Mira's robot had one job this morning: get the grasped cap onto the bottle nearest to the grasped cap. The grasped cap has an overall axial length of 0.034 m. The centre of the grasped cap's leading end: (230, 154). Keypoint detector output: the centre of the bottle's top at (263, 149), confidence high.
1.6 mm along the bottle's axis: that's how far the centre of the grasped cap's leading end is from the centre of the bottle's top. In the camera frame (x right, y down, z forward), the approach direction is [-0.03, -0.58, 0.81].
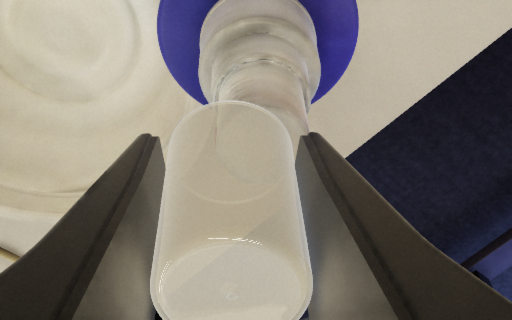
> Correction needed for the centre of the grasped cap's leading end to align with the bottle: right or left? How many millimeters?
right, 5.9 mm
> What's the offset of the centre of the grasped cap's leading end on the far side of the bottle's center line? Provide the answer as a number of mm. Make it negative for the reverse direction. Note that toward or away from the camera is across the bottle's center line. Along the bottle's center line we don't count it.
-0.2
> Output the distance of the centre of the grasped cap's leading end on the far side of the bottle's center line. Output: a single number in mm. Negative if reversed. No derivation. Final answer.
-0.2
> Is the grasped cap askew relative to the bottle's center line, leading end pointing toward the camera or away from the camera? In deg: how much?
away, 1.7°
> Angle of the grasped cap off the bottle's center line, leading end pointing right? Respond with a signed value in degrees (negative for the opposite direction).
-0.8
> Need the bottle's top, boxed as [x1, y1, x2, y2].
[216, 108, 310, 187]
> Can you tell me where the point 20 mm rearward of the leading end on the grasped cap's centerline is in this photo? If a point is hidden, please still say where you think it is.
(231, 228)
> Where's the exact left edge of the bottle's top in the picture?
(215, 150)
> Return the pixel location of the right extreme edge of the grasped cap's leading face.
(292, 152)
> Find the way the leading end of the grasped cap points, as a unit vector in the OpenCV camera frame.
[-0.04, -0.56, 0.83]
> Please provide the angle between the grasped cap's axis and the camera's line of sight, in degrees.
33.5°
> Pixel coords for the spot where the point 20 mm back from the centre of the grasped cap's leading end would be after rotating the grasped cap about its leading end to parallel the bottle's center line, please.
(229, 231)
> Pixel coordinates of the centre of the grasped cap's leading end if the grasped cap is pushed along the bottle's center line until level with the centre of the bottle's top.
(230, 149)
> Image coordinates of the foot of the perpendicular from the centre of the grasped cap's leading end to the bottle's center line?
(263, 154)
